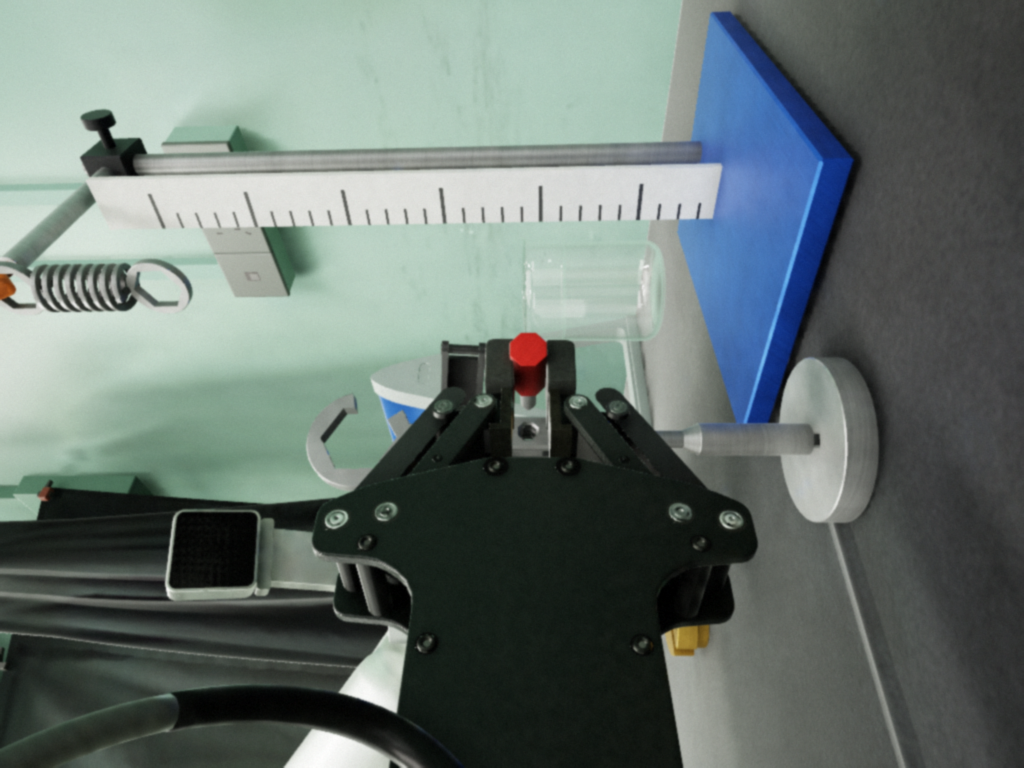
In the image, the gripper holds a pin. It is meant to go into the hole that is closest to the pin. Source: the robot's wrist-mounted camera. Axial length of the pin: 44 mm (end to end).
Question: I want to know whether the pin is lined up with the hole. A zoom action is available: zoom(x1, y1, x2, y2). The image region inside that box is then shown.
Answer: zoom(450, 320, 580, 450)
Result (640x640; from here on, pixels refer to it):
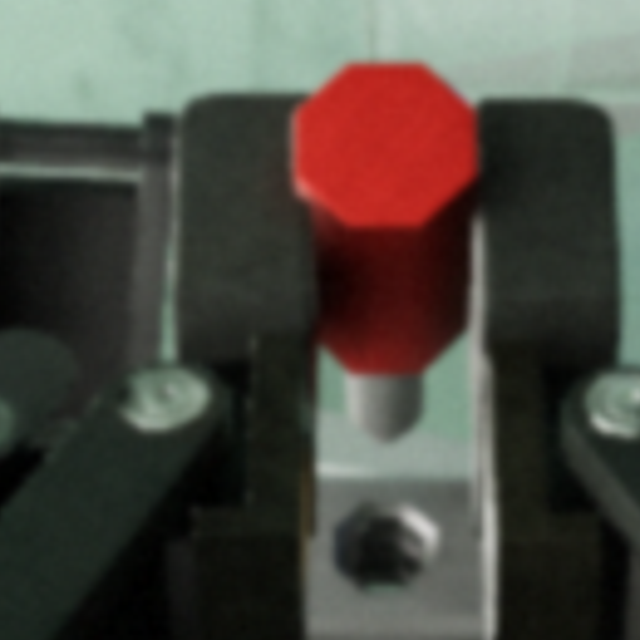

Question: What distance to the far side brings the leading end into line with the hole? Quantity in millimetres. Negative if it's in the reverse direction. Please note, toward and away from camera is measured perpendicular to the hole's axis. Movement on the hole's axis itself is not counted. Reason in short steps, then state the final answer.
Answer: Leading end at (385, 427), hole at (384, 548)
Gap along the axis ≈ 8.6 mm
Pushed straight in, it lands at (384, 483)
Its miss has a component of 64.9 px to the far side
Scale that way ≈ 13.18 px/mm
Offset = 64.9 / 13.18 = 4.9 mm
Answer: -4.9

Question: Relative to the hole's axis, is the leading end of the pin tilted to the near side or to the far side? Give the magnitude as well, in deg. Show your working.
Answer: If it were straight, the pin would be seen about 27° from end-on
It's seen about 21° from end-on
Its rear end leans 27 - 21 = 6° to the near side, so its leading end points to the far side
Answer: far side, 6 deg

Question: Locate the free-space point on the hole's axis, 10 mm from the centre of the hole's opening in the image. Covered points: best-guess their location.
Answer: (385, 484)

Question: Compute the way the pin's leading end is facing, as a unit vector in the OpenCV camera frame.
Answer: [0.02, 0.39, 0.92]
